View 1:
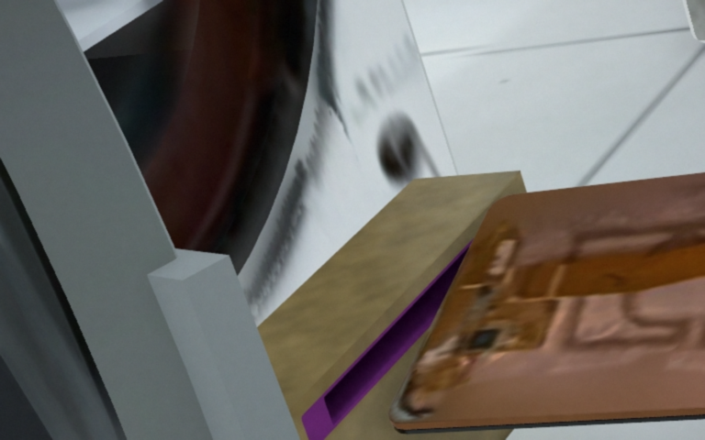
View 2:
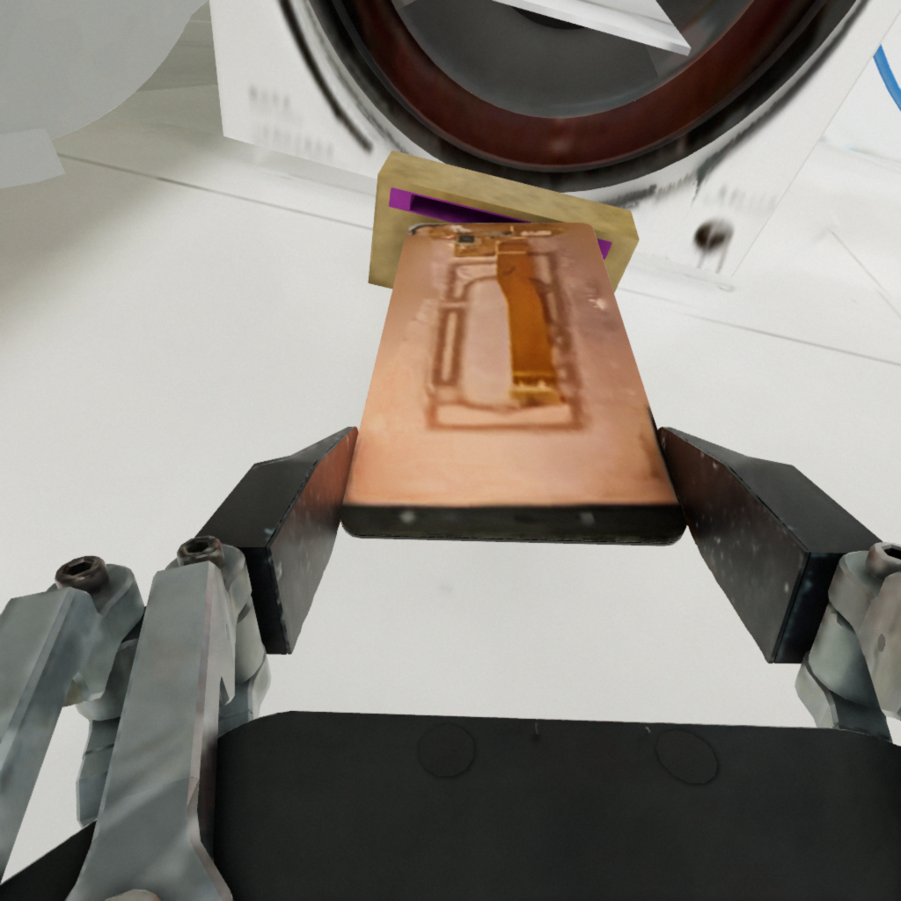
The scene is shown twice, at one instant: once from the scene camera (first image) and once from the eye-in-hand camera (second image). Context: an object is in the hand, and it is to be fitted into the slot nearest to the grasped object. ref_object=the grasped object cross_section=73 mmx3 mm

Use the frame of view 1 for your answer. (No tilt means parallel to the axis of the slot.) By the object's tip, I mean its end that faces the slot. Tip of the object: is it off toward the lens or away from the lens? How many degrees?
Toward the lens, 3°
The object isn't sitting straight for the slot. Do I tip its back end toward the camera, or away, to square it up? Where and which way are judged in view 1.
Toward
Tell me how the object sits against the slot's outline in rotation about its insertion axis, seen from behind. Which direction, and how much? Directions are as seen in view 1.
Counterclockwise, 12 degrees
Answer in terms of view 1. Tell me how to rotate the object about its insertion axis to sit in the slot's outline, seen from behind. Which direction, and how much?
Clockwise, 12 degrees
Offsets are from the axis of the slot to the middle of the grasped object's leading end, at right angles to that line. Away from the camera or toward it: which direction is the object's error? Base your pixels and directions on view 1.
Toward the camera.
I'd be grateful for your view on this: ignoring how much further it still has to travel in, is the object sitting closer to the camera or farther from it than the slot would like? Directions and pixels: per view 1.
closer
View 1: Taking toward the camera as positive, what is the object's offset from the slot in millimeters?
2 mm
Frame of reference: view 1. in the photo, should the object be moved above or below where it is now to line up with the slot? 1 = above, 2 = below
2
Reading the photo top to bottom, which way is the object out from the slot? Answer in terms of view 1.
Toward the top
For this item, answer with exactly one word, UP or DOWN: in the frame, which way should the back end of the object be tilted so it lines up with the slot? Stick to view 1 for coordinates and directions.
DOWN
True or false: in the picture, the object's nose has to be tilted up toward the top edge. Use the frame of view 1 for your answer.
True
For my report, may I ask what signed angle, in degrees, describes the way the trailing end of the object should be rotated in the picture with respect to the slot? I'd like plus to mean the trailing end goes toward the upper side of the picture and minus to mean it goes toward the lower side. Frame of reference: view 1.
-2°
